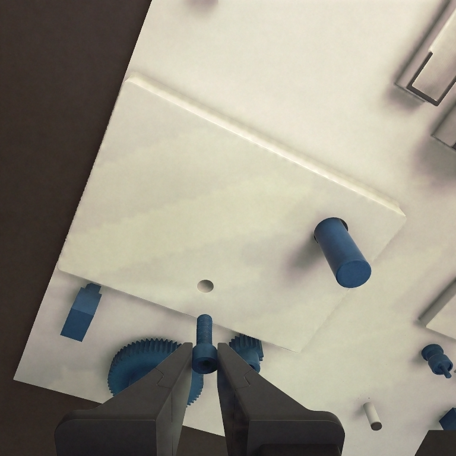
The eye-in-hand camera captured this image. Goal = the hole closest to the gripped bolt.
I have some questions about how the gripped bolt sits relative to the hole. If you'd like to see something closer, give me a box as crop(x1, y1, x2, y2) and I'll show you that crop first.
crop(150, 270, 270, 390)
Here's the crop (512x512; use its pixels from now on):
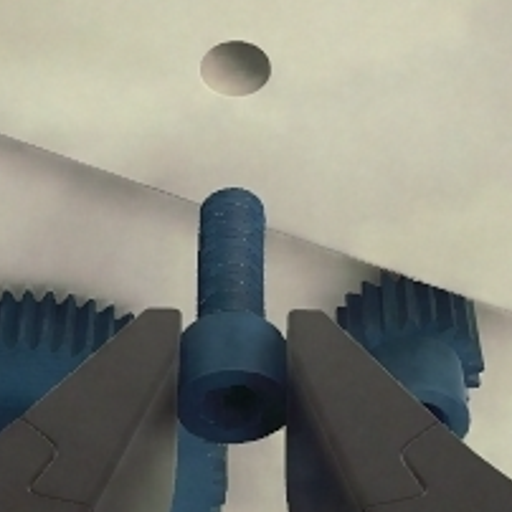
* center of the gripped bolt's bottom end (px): (232, 211)
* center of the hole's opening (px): (235, 69)
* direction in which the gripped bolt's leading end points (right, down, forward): [-0.05, -0.56, 0.83]
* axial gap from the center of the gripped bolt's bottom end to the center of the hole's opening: 20.1 mm
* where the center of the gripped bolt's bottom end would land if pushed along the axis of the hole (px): (233, 104)
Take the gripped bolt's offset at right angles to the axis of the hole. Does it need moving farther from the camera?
No.
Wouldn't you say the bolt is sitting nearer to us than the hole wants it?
No
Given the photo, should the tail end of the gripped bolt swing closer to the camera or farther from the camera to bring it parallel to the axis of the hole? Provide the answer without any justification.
closer
